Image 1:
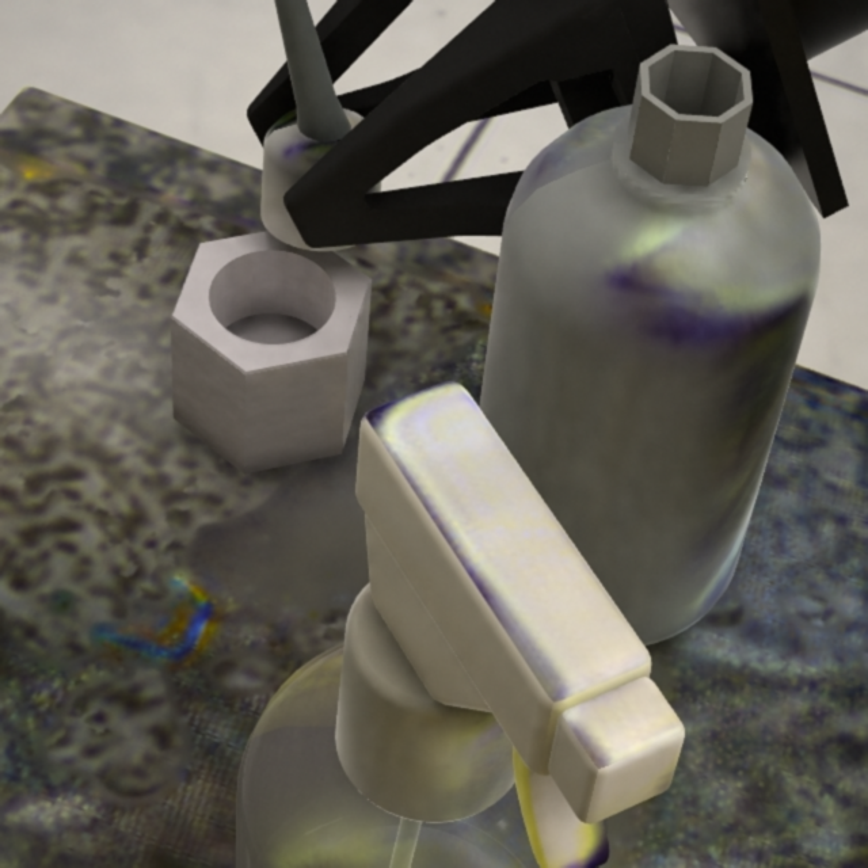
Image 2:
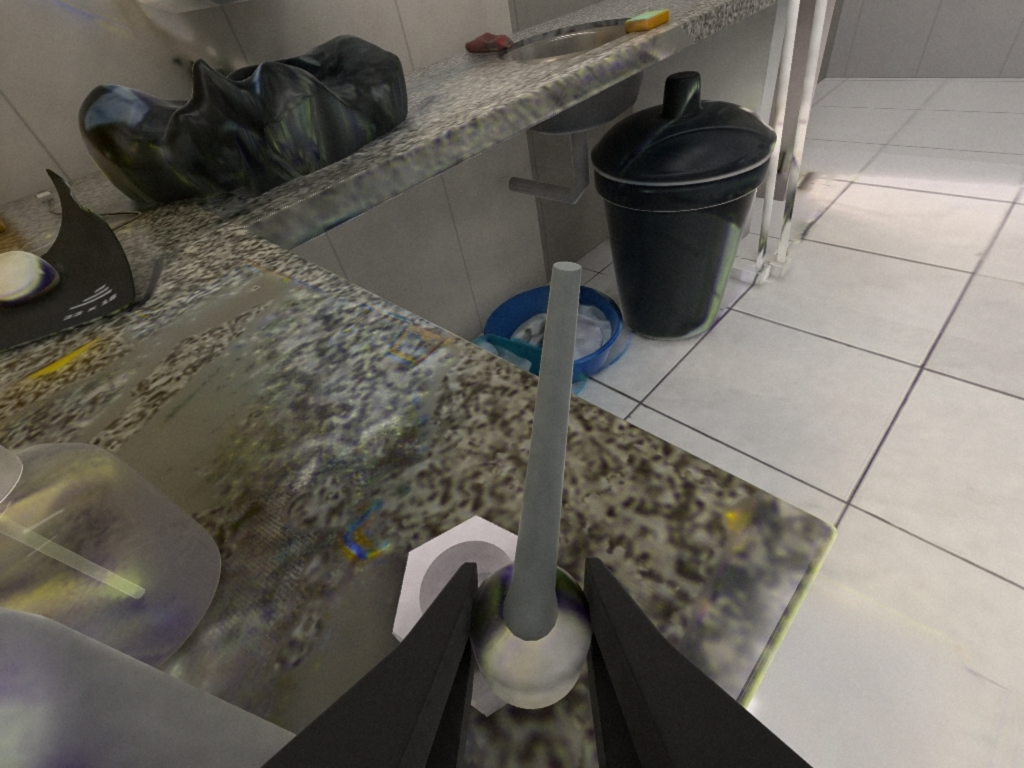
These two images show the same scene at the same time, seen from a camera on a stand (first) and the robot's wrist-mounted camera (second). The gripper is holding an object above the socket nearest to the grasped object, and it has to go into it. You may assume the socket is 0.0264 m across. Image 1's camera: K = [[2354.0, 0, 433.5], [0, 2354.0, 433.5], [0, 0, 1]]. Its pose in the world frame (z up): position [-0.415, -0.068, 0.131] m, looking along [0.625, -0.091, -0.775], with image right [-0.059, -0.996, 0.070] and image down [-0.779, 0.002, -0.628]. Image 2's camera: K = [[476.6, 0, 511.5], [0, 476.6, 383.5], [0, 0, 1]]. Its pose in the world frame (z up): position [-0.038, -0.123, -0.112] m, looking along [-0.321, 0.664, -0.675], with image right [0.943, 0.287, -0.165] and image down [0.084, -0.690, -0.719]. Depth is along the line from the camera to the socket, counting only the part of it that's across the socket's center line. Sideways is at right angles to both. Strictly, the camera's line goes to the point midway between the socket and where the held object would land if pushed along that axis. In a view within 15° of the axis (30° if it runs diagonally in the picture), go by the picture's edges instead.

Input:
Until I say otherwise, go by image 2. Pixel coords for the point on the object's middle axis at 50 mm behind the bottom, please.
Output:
(531, 555)
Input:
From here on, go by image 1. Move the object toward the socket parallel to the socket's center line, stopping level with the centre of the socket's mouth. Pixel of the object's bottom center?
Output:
(319, 226)
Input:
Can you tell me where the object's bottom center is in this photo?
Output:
(319, 215)
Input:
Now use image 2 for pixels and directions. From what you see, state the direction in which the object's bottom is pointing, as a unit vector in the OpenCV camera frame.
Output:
[0.03, 0.67, 0.74]
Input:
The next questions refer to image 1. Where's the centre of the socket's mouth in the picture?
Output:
(272, 296)
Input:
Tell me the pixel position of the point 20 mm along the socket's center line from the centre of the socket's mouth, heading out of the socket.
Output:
(274, 229)
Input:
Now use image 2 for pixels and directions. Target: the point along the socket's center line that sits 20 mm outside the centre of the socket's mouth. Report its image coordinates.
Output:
(448, 550)
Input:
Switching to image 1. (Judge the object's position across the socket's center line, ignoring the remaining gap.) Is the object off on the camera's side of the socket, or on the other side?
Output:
the other side
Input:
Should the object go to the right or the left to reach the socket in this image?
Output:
The left
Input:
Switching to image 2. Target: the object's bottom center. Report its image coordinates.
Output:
(530, 643)
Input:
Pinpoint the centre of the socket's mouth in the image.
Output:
(468, 587)
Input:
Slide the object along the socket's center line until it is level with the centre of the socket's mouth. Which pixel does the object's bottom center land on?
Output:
(532, 648)
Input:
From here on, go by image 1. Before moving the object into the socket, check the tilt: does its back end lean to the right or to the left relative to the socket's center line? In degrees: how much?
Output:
Right, 1 degree
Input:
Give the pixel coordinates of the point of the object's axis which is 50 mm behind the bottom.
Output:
(334, 13)
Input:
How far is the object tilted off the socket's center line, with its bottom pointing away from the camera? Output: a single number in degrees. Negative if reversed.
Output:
-9
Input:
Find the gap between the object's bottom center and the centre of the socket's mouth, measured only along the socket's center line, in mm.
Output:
3.3 mm
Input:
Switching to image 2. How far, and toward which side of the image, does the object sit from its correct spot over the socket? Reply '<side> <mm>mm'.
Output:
right 7.6mm
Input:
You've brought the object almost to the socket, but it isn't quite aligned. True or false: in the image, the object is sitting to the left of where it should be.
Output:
False
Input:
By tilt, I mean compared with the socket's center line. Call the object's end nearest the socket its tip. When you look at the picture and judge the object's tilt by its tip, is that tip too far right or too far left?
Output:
The tip is too far left.
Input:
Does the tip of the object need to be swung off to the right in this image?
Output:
Yes.
